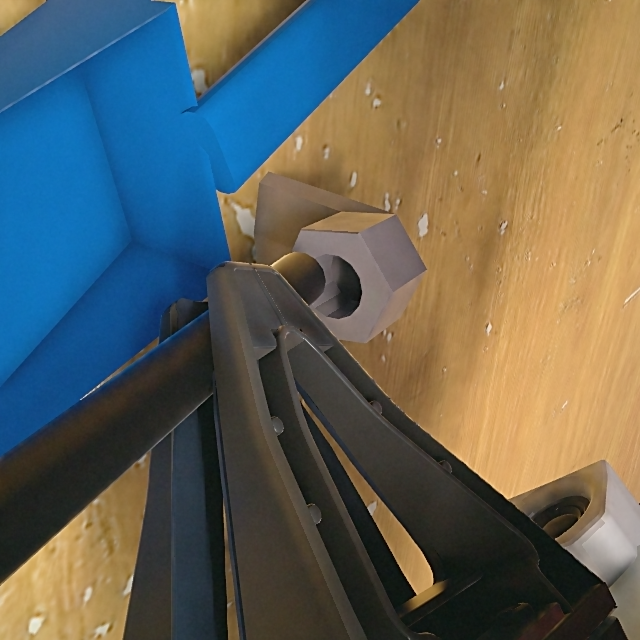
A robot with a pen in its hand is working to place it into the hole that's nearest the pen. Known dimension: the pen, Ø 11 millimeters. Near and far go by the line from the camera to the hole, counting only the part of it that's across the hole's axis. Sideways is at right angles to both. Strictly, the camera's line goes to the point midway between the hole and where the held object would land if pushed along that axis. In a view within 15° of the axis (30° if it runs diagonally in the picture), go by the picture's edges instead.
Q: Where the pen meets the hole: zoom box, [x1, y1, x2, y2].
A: [210, 130, 410, 330]
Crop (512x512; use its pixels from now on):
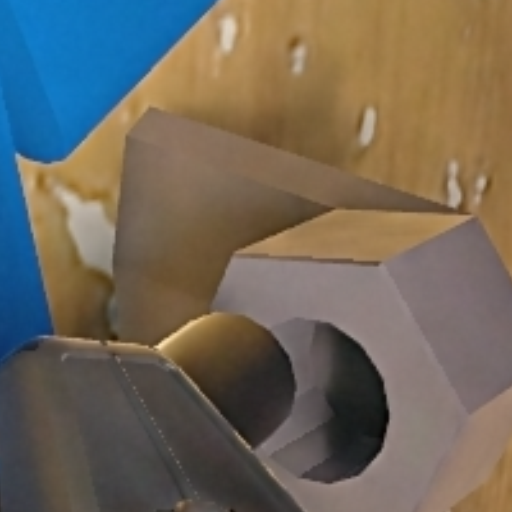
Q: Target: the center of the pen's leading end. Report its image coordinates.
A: [237, 374]
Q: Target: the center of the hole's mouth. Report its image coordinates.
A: [313, 401]
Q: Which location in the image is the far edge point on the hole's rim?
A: [252, 434]
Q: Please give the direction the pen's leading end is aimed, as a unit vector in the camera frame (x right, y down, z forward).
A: [0.38, -0.37, 0.85]
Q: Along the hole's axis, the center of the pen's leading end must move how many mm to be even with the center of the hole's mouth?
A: 12.3 mm
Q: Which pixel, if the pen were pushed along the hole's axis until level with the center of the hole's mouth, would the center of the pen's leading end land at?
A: [315, 333]
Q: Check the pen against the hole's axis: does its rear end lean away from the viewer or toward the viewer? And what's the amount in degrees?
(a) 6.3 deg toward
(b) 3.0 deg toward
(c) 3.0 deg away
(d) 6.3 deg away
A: a
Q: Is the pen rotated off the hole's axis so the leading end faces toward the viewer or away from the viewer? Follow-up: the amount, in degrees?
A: 6.3 deg away
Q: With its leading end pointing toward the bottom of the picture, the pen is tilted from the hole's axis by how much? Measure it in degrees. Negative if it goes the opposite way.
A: -5.9
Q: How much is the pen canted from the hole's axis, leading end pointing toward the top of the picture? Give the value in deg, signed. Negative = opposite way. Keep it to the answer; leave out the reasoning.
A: 5.9
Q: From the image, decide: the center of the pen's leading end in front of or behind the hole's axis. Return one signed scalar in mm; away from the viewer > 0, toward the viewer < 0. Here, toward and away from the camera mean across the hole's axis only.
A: -3.6
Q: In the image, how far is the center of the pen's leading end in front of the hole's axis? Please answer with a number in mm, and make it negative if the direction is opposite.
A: 3.6
